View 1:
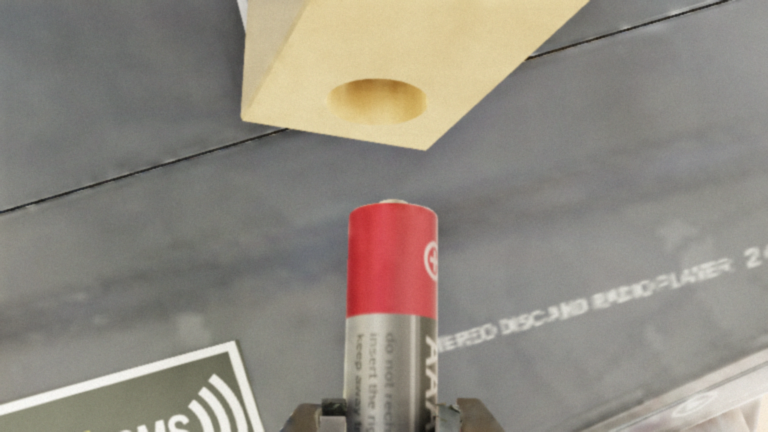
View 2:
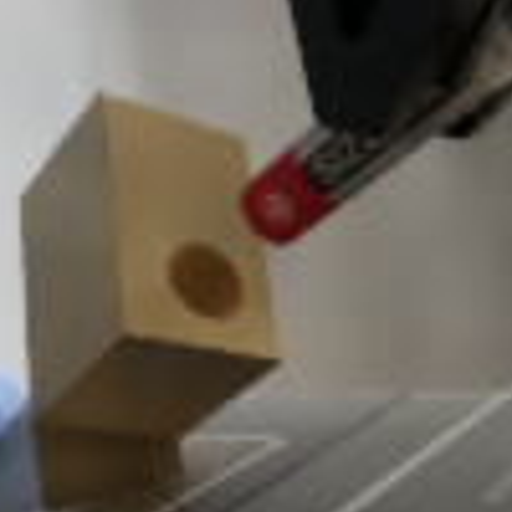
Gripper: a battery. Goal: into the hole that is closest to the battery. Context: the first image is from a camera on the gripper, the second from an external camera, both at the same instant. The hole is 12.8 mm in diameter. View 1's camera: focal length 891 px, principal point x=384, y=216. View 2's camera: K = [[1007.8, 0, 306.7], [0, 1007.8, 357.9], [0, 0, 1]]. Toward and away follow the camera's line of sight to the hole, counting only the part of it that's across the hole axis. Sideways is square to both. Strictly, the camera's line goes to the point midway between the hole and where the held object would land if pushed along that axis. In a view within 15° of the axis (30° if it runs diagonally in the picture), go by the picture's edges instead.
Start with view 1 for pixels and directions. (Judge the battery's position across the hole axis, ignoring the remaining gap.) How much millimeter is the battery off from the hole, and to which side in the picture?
2.0 mm to the right
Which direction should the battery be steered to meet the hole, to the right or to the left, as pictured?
It should be steered to the left.
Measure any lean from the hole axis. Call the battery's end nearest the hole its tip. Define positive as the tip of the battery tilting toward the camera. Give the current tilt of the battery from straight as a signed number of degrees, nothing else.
4
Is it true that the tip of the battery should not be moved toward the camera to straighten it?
Yes
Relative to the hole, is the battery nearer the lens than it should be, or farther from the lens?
Nearer
